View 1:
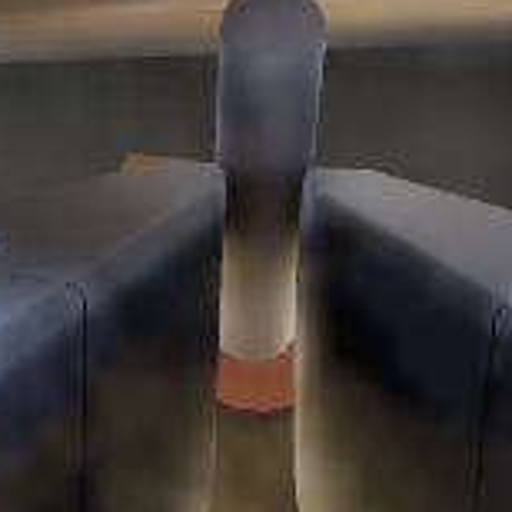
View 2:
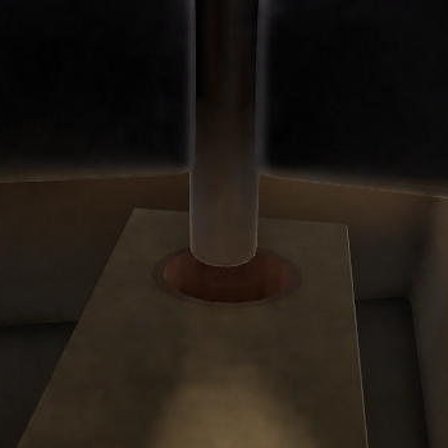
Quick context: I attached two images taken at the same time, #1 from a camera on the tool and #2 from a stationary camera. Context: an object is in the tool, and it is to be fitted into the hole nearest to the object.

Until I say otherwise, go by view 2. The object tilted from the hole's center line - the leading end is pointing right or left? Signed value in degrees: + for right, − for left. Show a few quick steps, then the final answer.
Leading end at [223, 254]
20 mm back along its center line: [226, 14]
If it were straight, that would be at [229, 12]
The difference has a component of 3.3 px left
At about 13.73 px/mm, that's 3.3 / 13.73 = 0.2 mm
Its tail end leans asin(0.2 / 20) = 1° that way, so its leading end points right
=> 1
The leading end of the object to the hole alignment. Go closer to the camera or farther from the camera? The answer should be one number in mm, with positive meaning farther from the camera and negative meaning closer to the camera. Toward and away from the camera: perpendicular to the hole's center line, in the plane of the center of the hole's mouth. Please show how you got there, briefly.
View 2: leading end at [223, 254], hole at [228, 273]
View 1: leading end at [252, 327], hole at [257, 337]
Let g be the gap along the axis, d the offset away from view 2's camera, and s the offset to the right in view 2
s ≈ -0.4 mm
In view 2 it looks 1.7 mm out along the axis: 0.9 g + 0.44 d = 1.7
In view 1 it looks 0.6 mm out along the axis: 0.52 g + 0.85 d + 0.04 s = 0.6
Solving: g = 2.2 mm, d = -0.6 mm
=> 0.6
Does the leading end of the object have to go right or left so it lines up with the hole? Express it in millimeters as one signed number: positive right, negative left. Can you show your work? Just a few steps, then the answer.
Leading end at [223, 254], hole at [228, 273]
Gap along the axis ≈ 2.1 mm
Pushed straight in, it lands at [223, 276]
Its miss has a component of 4.7 px left
Scale that way ≈ 11.67 px/mm
Offset = 4.7 / 11.67 = 0.4 mm
=> 0.4
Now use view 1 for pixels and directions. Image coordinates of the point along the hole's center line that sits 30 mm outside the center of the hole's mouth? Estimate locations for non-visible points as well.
[285, 49]
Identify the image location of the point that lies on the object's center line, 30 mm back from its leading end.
[271, 52]
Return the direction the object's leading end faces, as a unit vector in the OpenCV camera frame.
[0.02, 0.52, 0.85]
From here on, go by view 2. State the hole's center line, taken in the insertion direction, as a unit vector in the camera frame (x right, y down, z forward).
[-0.12, 0.88, 0.46]
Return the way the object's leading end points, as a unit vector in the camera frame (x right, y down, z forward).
[-0.12, 0.86, 0.50]
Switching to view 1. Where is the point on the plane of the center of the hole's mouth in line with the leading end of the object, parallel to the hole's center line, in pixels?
[251, 344]
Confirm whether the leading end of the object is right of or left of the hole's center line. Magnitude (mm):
left, 0.4 mm
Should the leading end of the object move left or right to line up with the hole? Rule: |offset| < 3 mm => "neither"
neither
